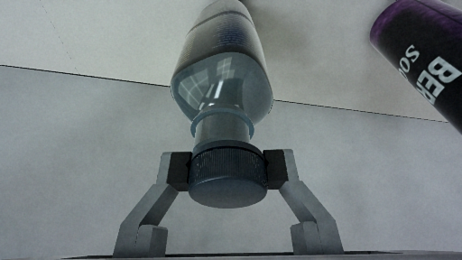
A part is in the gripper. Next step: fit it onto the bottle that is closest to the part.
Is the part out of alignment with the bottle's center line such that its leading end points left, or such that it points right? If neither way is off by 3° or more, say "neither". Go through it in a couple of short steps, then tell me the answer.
Leading end at (227, 161)
10 mm back along its center line: (227, 178)
If it were straight, that would be at (227, 178)
The difference has a component of 0.0 px left
At about 1.96 px/mm, that's 0.0 / 1.96 = 0.0 mm
Its tail end leans asin(0.0 / 10) = 0° that way
Answer: neither
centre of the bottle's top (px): (221, 155)
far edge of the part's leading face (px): (227, 178)
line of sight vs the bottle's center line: 58°
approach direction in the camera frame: [-0.01, -0.77, 0.64]
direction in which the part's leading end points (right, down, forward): [-0.01, -0.76, 0.65]
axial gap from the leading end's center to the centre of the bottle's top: 4.4 mm
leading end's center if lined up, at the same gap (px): (221, 161)
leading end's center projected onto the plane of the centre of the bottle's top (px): (228, 154)
